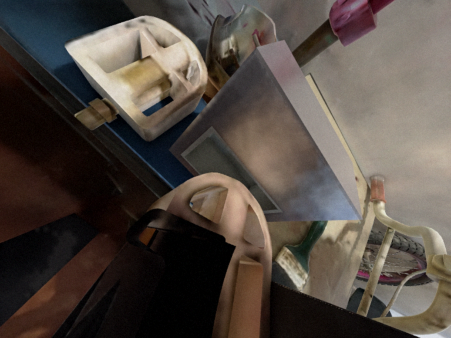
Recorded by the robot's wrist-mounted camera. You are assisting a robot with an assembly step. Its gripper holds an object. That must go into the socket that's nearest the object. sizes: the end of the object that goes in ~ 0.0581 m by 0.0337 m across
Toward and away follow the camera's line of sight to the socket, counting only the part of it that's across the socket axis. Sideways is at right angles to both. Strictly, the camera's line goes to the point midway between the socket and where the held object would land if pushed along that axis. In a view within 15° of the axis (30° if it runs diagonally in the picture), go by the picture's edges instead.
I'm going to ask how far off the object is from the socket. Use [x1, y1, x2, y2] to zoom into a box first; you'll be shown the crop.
[120, 90, 320, 290]
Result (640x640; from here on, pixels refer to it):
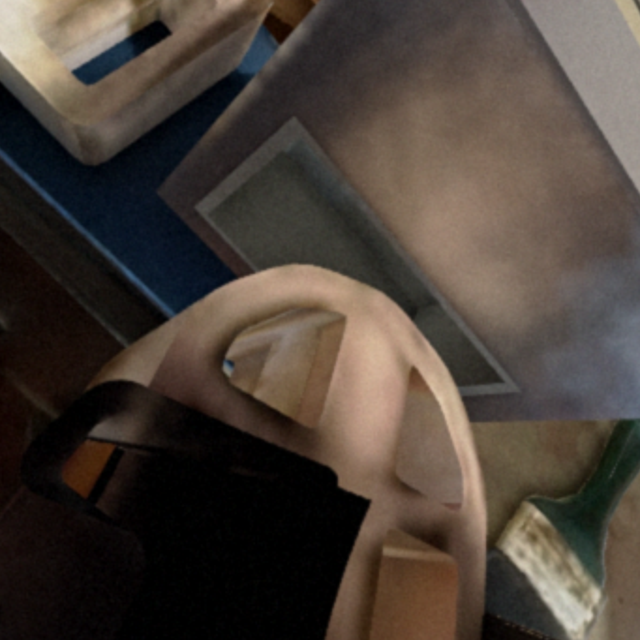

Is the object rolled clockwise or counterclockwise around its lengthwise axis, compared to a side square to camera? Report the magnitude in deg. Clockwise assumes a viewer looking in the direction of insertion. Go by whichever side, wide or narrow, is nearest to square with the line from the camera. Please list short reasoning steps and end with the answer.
Across its leading end, its midline runs from (289, 298) to (360, 348)
Square to the camera, that would run from (280, 310) to (373, 339)
So it's rolled about 32° clockwise
Final answer: Clockwise, 32 degrees

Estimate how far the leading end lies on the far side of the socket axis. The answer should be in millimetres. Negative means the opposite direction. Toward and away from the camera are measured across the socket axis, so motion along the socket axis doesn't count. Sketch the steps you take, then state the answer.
Leading end at (326, 324), socket at (347, 293)
Gap along the axis ≈ 9.3 mm
Pushed straight in, it lands at (347, 292)
Its miss has a component of 1.6 px to the near side
Scale that way ≈ 2.85 px/mm
Offset = 1.6 / 2.85 = 0.6 mm
Final answer: -0.6

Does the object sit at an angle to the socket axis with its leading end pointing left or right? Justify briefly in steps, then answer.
Leading end at (326, 324)
20 mm back along its center line: (295, 424)
If it were straight, that would be at (269, 411)
The difference has a component of 29.1 px right
At about 6.05 px/mm, that's 29.1 / 6.05 = 4.8 mm
Its tail end leans asin(4.8 / 20) = 14° that way, so its leading end points left
Final answer: Left
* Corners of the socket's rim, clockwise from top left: (206, 214), (300, 135), (505, 382), (377, 394)
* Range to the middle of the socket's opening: 9.6 cm
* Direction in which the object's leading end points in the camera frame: [0.24, -0.73, 0.64]
